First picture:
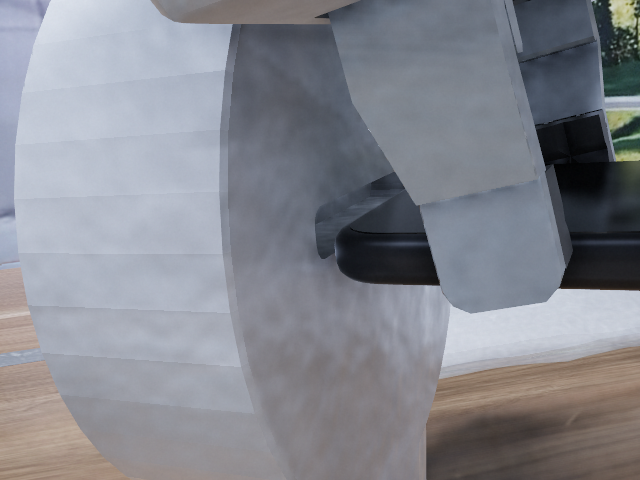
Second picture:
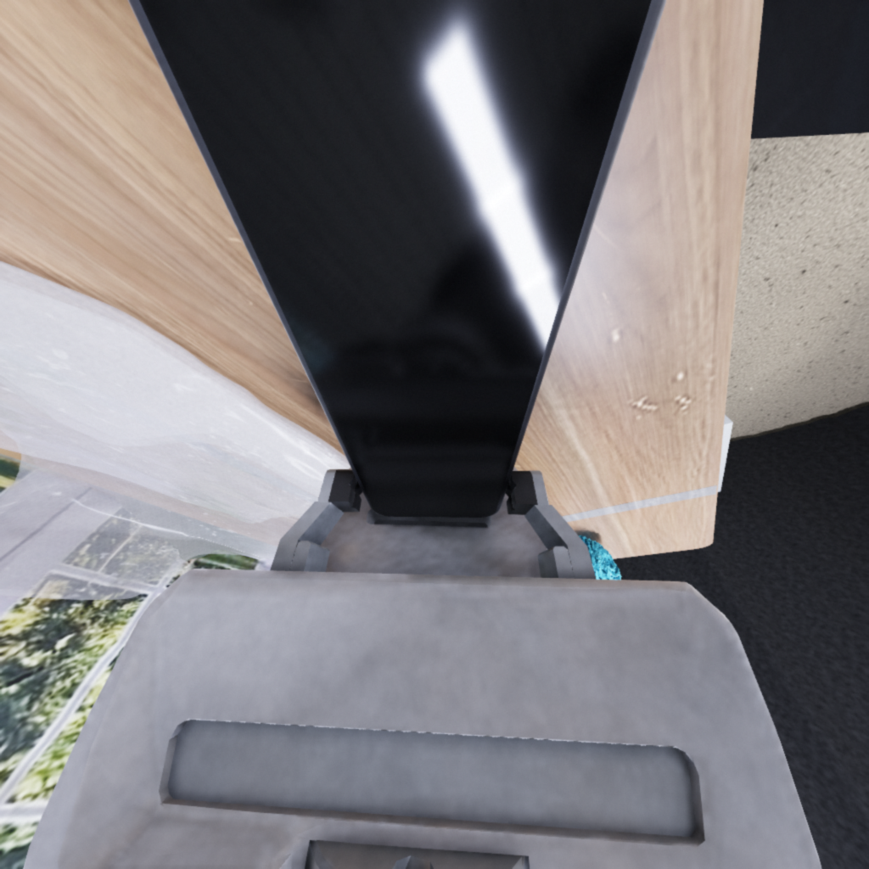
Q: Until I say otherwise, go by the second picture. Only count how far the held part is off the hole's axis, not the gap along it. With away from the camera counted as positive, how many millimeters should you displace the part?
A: -2 mm
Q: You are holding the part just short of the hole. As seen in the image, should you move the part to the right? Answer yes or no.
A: No
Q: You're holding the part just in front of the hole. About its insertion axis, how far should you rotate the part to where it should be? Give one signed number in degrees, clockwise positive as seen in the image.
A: +2°
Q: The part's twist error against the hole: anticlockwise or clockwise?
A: The twist error is anticlockwise.
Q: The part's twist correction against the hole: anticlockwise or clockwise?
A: The twist correction is clockwise.
